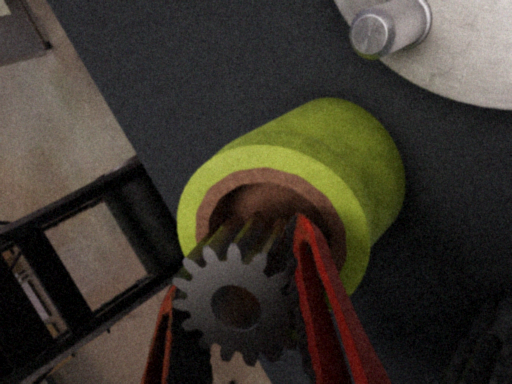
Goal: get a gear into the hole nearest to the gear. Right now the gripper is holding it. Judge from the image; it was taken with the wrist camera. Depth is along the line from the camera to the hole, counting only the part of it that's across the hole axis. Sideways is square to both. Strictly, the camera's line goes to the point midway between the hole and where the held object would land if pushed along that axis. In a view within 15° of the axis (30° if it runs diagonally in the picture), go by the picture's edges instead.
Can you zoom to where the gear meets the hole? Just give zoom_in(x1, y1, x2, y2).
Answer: zoom_in(110, 60, 410, 360)
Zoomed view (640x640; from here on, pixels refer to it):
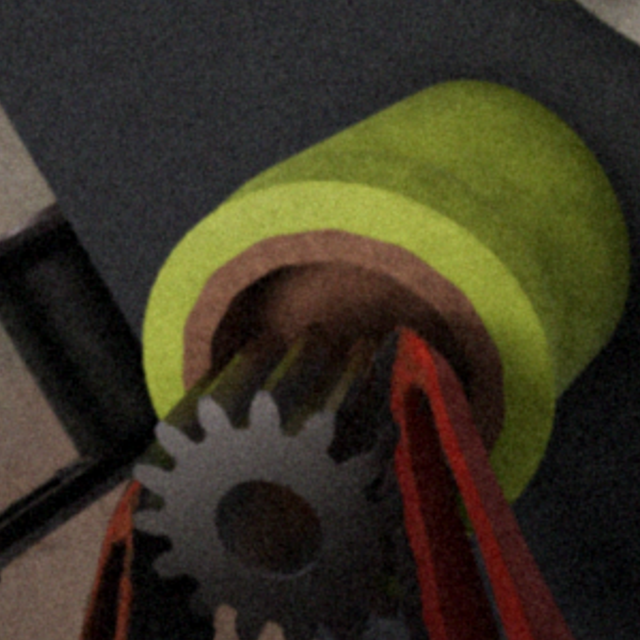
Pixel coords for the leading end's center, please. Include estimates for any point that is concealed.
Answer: [319, 440]
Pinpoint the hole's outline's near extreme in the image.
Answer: [390, 275]
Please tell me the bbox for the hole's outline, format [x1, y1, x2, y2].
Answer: [210, 261, 471, 500]
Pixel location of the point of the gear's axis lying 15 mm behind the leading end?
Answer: [291, 490]
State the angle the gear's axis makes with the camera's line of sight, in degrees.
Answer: 34
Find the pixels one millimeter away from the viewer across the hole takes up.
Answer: 5.3
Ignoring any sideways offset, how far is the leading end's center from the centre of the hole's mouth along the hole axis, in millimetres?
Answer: 1.6 mm
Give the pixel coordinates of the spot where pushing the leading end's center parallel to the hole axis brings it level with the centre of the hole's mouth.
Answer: [321, 434]
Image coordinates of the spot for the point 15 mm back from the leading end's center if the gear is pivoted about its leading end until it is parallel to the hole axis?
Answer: [292, 494]
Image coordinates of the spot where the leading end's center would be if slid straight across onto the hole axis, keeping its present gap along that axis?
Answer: [333, 391]
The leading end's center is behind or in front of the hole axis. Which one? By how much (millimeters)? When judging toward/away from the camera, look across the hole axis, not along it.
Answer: 9.6 mm behind
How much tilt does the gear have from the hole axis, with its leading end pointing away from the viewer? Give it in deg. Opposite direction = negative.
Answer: 2
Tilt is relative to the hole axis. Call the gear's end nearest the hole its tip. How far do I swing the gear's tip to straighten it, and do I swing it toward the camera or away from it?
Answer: 2°, toward the camera
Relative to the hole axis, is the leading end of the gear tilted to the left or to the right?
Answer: Right
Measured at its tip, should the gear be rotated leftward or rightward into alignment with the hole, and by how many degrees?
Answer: Leftward, 2°
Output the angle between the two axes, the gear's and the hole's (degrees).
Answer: 3
